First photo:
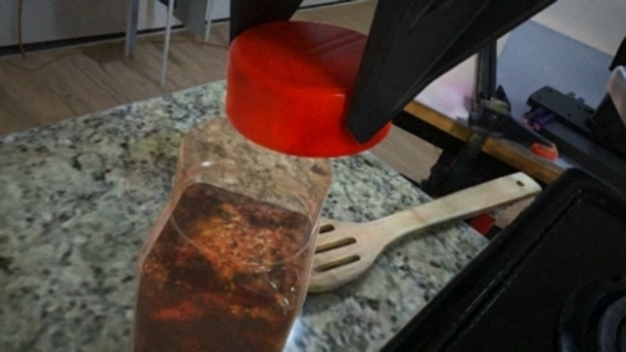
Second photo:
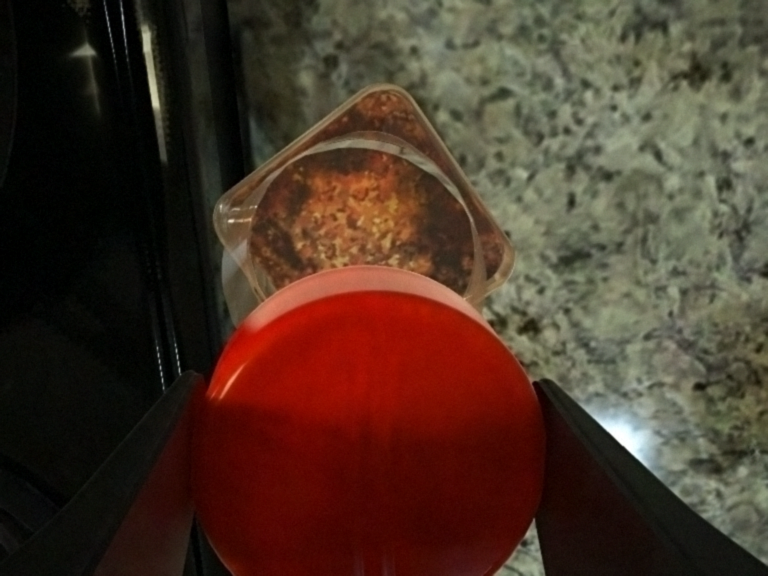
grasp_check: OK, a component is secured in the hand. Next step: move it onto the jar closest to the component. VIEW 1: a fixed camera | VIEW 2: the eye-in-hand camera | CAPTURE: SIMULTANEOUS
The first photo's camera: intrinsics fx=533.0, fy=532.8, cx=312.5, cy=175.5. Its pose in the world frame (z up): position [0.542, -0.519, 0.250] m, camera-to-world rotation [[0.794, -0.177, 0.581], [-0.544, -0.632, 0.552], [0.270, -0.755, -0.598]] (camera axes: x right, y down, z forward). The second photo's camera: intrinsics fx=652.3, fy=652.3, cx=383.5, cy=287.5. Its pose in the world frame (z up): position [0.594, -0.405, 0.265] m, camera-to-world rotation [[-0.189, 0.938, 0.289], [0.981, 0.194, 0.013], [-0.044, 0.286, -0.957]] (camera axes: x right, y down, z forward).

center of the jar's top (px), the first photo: (258, 158)
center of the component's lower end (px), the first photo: (308, 111)
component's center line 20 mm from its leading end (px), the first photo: (315, 57)
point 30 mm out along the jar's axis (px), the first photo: (280, 79)
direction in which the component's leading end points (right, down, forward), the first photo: [-0.11, 0.80, 0.59]
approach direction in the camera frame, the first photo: [-0.27, 0.75, 0.60]
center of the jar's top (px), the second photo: (353, 283)
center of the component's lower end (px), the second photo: (364, 417)
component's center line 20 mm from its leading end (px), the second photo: (373, 466)
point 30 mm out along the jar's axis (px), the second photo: (335, 339)
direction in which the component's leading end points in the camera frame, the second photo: [-0.10, -0.19, 0.98]
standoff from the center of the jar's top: 11.3 mm
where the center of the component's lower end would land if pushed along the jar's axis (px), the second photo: (368, 390)
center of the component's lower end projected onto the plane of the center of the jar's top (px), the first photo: (300, 137)
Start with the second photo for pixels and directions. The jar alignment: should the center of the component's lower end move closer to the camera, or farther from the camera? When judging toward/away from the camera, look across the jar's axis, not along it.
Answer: closer
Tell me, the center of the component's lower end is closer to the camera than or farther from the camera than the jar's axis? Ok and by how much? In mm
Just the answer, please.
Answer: farther, 21.5 mm
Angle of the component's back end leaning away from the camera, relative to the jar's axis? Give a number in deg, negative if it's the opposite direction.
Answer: -7
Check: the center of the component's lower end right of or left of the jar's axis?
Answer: right
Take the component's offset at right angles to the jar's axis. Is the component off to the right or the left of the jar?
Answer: It's off to the right.
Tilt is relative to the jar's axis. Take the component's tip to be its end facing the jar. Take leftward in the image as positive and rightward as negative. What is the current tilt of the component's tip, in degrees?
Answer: 7°
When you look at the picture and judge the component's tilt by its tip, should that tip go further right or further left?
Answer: The tip should go further right.
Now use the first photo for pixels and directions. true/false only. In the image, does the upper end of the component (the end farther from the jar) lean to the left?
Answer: true
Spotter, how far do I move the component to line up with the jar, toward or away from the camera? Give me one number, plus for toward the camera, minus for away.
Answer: +19.5 mm
